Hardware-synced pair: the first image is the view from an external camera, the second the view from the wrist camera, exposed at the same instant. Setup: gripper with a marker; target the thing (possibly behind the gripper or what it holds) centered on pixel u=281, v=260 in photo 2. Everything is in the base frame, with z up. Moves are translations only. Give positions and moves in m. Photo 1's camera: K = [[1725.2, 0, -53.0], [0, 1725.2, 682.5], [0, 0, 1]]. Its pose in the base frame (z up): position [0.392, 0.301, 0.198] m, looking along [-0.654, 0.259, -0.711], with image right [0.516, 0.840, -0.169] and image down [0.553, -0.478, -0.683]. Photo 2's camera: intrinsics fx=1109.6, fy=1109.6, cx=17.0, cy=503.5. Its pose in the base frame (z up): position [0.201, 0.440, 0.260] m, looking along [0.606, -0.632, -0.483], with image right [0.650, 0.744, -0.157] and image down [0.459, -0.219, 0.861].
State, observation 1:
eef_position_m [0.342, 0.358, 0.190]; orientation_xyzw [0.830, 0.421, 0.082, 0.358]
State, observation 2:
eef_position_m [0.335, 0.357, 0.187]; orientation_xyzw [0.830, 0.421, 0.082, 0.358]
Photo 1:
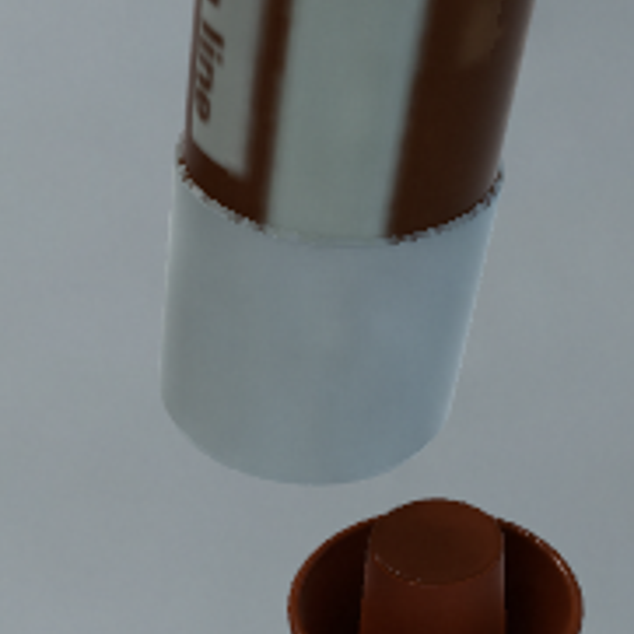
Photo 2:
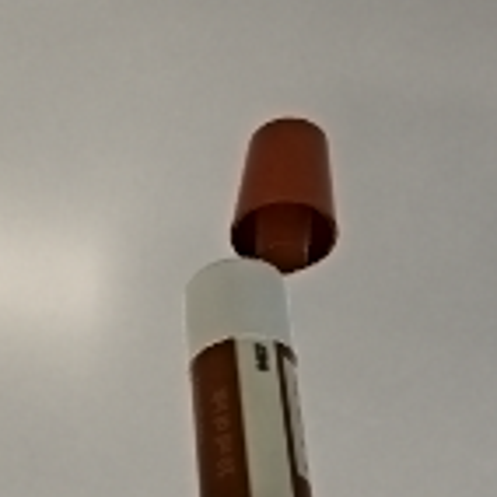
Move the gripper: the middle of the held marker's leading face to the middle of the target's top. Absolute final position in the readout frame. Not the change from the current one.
[0.342, 0.362, 0.177]
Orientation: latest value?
[0.830, 0.421, 0.082, 0.358]
